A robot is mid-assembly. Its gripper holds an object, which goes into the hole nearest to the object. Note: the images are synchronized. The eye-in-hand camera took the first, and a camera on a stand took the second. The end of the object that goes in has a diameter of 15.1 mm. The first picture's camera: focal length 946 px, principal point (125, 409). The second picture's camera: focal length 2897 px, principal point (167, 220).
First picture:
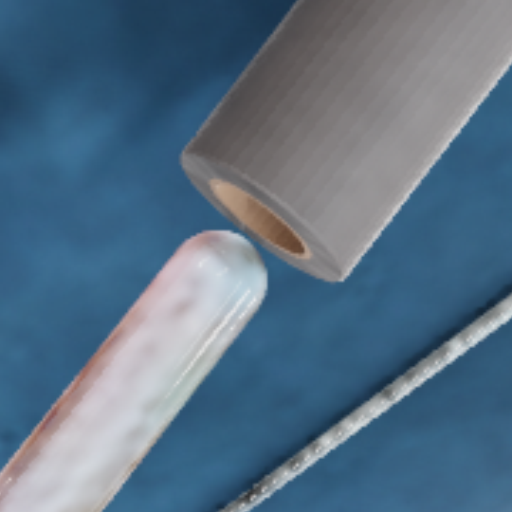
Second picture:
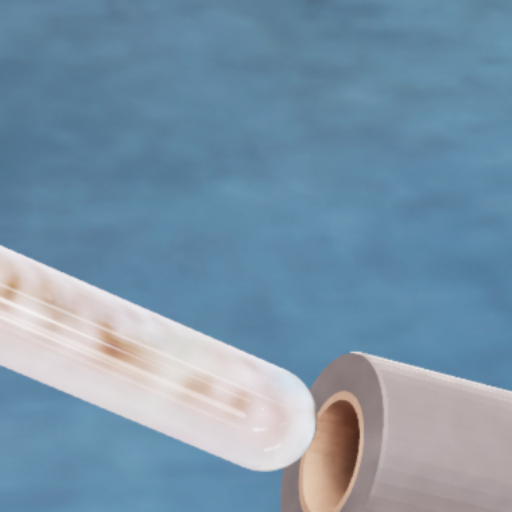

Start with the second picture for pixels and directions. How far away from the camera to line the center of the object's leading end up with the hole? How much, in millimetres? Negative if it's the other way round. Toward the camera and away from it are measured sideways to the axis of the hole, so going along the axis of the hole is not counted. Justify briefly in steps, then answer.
The second picture: leading end at (308, 437), hole at (330, 457)
The first picture: leading end at (246, 242), hole at (259, 219)
Let g be the gap along the axis, d the offset away from the second picture's camera, and s the offset downward in the second picture
s ≈ -2.1 mm
In the second picture it looks 3.8 mm out along the axis: 0.9 g + 0.43 d = 3.8
In the first picture it looks 0.5 mm across the axis (right is positive): -1.0 d + 0.09 s = 0.5
Solving: g = 4.6 mm, d = -0.7 mm
So: 0.7
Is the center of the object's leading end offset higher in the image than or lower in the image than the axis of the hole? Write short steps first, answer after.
Leading end at (308, 437), hole at (330, 457)
Gap along the axis ≈ 4.5 mm
Pushed straight in, it lands at (336, 444)
Its miss has a component of 14.6 px up in the image
Scale that way ≈ 6.92 px/mm
Offset = 14.6 / 6.92 = 2.1 mm
So: Higher
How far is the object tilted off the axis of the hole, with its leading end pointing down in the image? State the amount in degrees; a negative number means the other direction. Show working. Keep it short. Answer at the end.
Leading end at (308, 437)
30 mm back along its center line: (130, 360)
If it were straight, that would be at (120, 390)
The difference has a component of 31.5 px up in the image
At about 7.13 px/mm, that's 31.5 / 7.13 = 4.4 mm
Its tail end leans asin(4.4 / 30) = 8° that way, so its leading end points down in the image
So: 8
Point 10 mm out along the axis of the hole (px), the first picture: (220, 271)
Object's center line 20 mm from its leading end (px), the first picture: (167, 344)
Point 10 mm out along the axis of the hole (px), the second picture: (269, 442)
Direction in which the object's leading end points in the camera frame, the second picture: [0.85, 0.38, 0.35]
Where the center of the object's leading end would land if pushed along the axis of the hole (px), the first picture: (264, 219)
